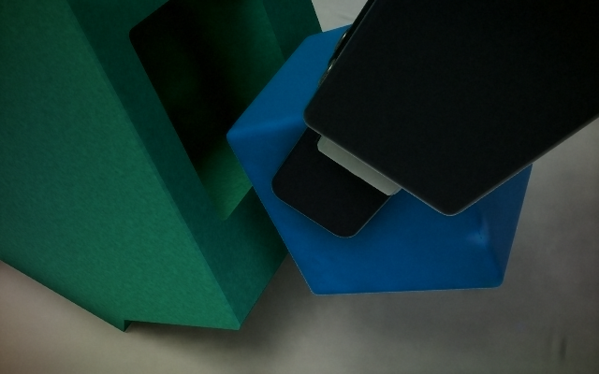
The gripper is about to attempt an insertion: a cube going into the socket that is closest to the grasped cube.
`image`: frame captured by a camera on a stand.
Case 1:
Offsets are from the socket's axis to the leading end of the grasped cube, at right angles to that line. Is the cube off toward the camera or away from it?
away
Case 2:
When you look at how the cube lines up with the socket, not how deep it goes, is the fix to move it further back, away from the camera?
No
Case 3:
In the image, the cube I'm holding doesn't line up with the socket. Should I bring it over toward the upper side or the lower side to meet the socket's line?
upper
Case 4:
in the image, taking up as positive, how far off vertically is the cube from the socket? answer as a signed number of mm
-22.6 mm
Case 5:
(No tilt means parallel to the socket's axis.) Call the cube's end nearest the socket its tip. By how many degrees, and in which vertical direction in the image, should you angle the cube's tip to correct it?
5° up
